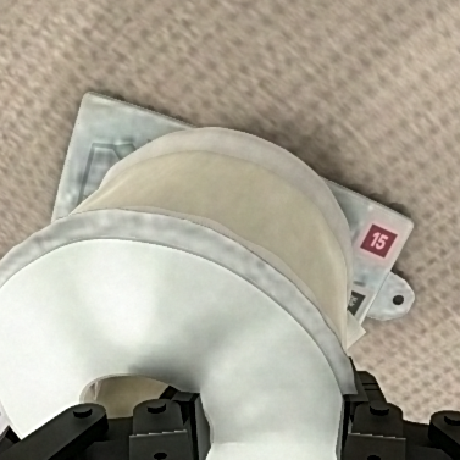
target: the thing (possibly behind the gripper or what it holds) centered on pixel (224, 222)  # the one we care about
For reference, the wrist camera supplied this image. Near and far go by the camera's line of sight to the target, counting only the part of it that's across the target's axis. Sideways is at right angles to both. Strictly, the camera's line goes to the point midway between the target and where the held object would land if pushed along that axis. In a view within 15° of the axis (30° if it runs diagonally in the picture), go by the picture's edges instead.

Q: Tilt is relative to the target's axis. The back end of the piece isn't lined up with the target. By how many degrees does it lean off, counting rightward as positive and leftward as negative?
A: -4°

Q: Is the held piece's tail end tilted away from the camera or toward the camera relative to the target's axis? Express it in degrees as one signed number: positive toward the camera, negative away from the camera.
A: -8

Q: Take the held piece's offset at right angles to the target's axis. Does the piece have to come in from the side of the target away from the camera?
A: Yes

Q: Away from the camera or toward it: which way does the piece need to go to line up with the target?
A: toward

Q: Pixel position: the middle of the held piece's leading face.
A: (207, 262)

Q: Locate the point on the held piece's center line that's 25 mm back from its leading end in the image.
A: (193, 290)

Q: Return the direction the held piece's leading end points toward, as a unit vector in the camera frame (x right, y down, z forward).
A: [0.11, -0.61, 0.79]

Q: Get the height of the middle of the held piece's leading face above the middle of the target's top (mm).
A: 16

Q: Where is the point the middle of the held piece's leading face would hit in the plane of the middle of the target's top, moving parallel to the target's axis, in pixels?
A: (212, 249)

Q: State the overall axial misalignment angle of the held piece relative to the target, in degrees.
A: 8
